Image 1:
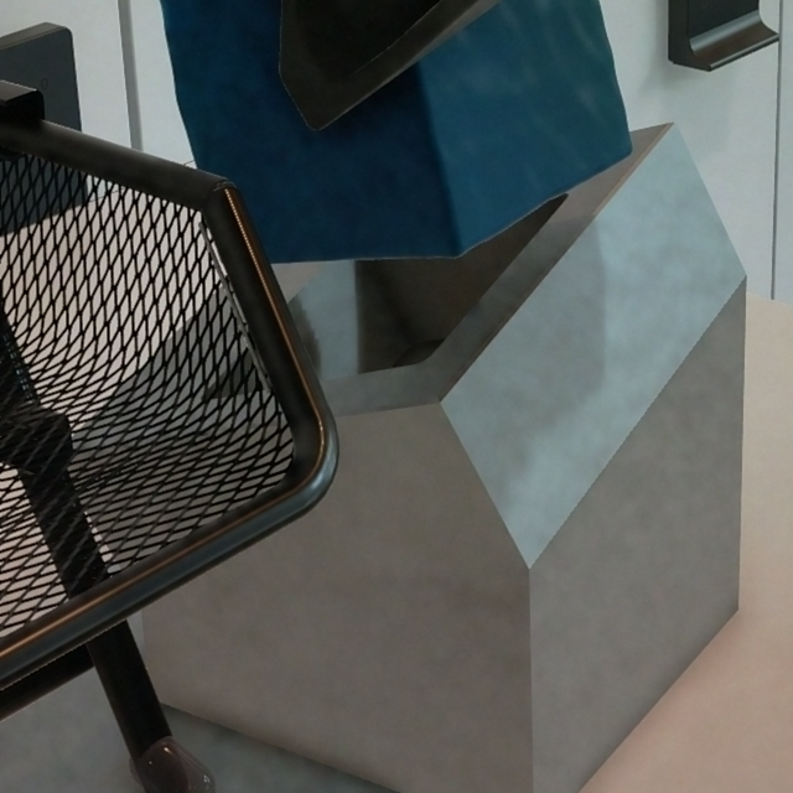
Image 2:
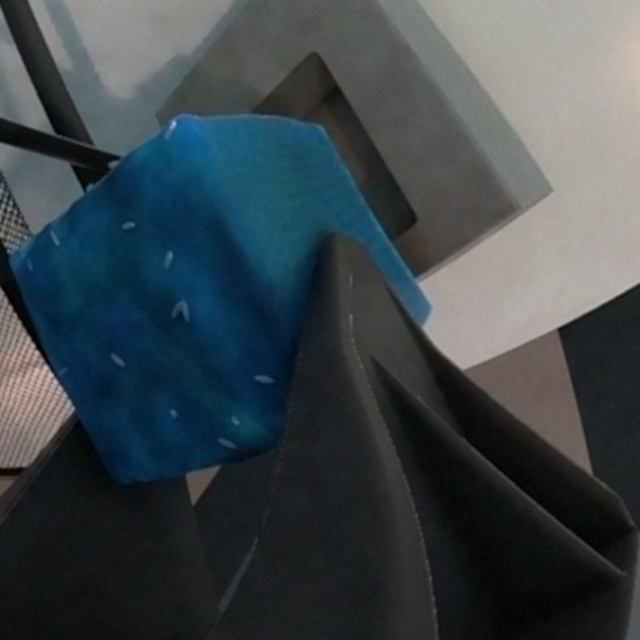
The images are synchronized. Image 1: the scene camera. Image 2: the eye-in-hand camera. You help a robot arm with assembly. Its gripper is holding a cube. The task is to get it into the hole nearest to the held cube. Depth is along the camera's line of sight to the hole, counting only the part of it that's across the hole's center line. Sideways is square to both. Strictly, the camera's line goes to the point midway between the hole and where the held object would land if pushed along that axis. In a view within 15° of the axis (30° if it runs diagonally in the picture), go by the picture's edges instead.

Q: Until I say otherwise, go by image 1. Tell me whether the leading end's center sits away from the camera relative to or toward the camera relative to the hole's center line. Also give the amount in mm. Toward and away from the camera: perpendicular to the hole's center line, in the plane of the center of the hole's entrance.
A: 17 mm toward
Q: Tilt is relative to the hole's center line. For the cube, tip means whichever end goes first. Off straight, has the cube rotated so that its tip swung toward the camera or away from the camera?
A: Toward the camera
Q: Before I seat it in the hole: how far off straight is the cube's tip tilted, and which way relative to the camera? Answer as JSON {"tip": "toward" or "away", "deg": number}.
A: {"tip": "toward", "deg": 3}
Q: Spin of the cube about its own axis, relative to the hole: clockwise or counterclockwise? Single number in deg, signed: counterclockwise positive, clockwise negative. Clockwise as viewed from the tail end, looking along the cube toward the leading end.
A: -3
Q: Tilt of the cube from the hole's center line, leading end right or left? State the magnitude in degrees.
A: 14 deg left
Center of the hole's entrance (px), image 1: (384, 295)
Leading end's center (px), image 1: (427, 209)
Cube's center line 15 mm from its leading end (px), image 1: (409, 133)
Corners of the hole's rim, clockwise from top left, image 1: (352, 234), (574, 189), (421, 367), (193, 402)
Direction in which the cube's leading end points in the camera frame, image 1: [0.23, 0.92, 0.32]
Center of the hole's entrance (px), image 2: (293, 189)
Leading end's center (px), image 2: (284, 269)
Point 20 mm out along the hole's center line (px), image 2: (246, 194)
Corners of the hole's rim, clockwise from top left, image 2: (314, 46), (422, 220), (272, 317), (199, 164)
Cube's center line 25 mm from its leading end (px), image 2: (235, 290)
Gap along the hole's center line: 18 mm
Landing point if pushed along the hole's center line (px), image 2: (323, 258)
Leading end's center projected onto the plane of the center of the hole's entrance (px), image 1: (467, 285)
